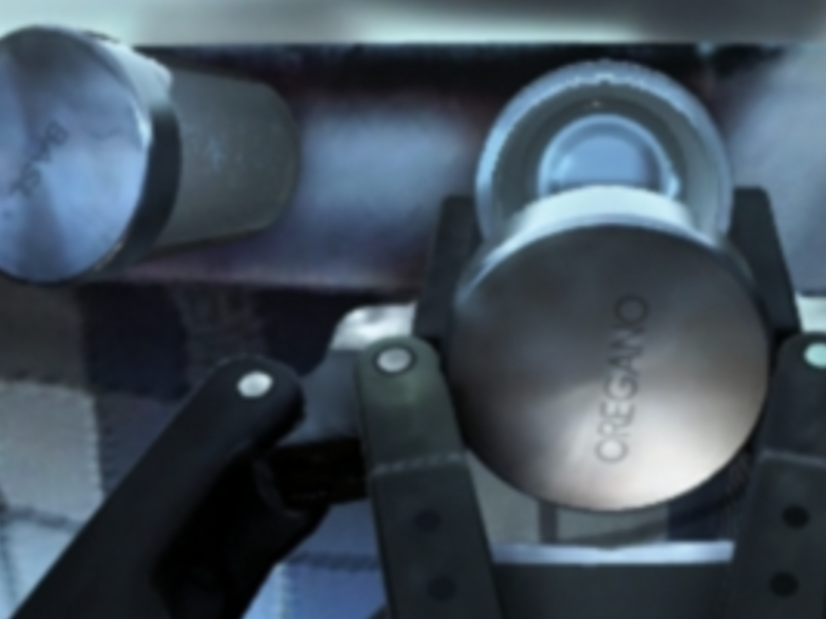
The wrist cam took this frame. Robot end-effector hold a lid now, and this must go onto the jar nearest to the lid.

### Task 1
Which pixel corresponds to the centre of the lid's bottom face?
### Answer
(606, 334)
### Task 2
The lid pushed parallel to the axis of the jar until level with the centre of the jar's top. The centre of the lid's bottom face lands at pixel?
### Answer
(606, 324)
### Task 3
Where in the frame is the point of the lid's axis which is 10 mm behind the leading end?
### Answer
(608, 365)
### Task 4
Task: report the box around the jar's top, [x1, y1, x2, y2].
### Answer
[475, 66, 733, 323]
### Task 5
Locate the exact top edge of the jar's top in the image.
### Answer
(604, 65)
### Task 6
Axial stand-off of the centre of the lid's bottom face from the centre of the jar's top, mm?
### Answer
Hard to tell from nearly end-on: probably 2 to 18 mm. A look from the side would help.
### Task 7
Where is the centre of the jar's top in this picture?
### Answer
(604, 195)
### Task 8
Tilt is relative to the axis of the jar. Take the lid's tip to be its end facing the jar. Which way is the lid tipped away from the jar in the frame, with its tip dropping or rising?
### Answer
rising
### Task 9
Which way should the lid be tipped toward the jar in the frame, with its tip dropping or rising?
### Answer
dropping
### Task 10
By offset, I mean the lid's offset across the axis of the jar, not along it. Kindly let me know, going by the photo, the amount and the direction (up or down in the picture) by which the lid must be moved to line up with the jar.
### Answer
Up, 19 mm
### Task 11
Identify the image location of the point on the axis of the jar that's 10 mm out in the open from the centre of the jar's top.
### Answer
(604, 199)
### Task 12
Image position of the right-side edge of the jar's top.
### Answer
(733, 195)
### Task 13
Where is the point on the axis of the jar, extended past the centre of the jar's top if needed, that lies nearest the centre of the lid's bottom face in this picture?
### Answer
(604, 198)
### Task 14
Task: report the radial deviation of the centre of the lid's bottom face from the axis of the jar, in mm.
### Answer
19 mm
